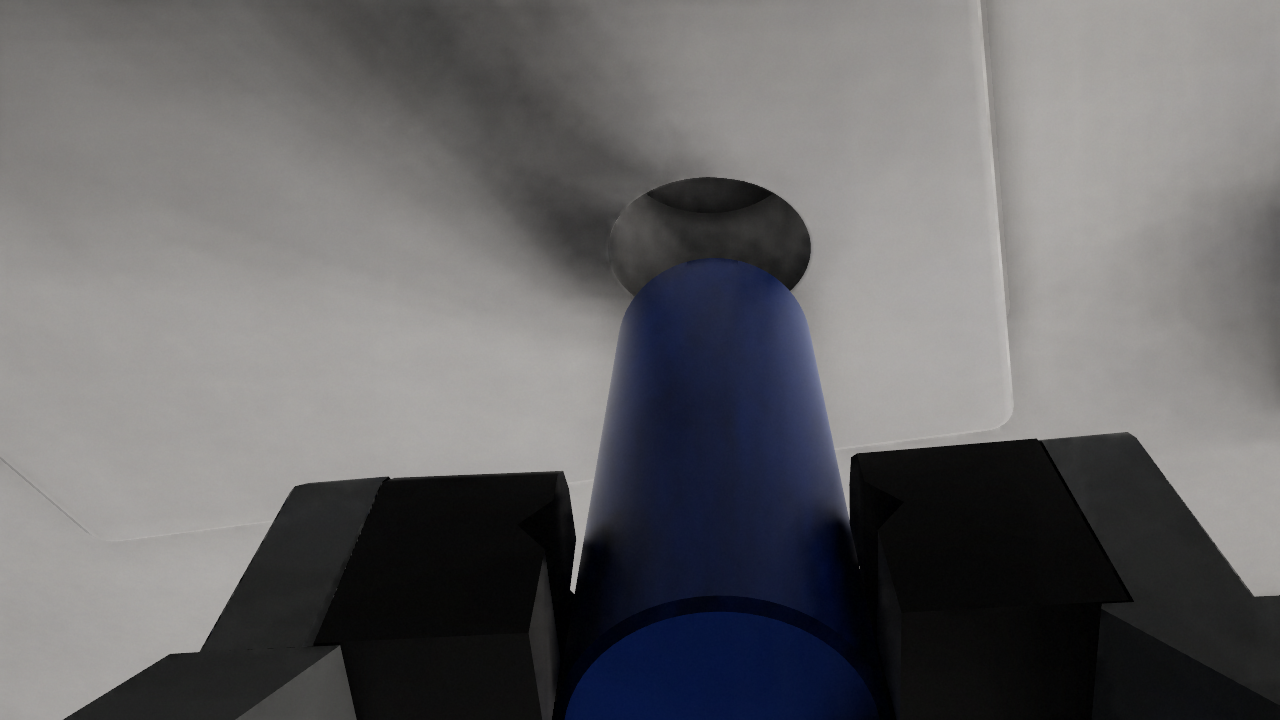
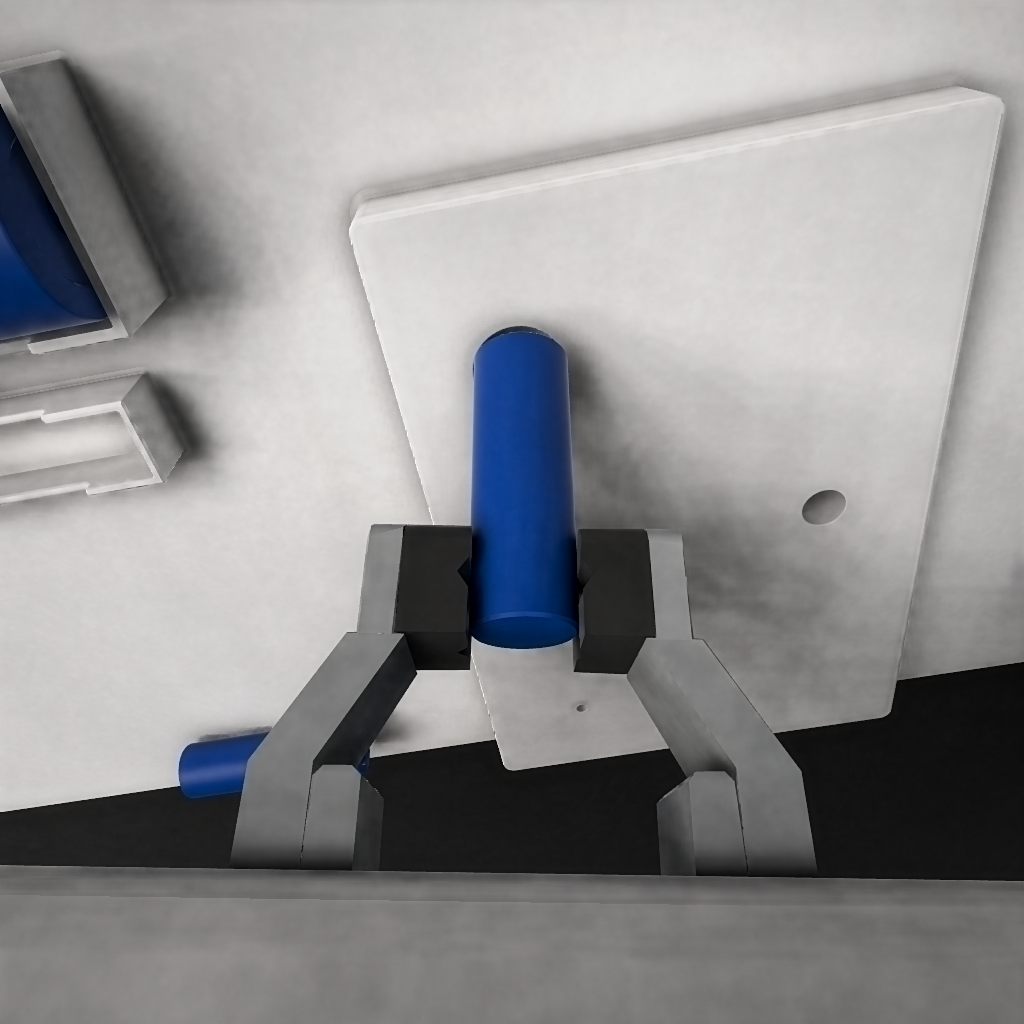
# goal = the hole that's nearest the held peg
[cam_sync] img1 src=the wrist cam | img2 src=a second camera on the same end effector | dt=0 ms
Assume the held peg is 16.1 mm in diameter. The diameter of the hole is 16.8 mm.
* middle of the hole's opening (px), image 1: (708, 253)
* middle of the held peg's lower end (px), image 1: (713, 347)
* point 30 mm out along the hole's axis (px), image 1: (707, 567)
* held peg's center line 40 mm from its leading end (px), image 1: (719, 631)
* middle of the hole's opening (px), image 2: (519, 370)
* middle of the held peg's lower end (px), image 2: (520, 360)
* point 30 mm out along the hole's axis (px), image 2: (530, 456)
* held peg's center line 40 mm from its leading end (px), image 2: (523, 575)
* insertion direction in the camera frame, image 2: [-0.05, -0.58, 0.81]
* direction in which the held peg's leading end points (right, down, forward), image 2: [-0.01, -0.89, 0.45]
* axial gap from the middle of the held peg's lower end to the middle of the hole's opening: 6 mm
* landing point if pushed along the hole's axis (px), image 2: (518, 346)
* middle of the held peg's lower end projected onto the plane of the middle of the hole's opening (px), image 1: (714, 292)

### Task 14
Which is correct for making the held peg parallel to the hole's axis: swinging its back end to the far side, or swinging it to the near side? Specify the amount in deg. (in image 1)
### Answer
far side, 27 degrees

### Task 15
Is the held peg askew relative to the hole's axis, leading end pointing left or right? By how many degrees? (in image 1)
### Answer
0 degrees

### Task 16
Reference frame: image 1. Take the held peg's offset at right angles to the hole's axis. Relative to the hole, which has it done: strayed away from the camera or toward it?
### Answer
away

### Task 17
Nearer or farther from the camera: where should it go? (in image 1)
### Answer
nearer
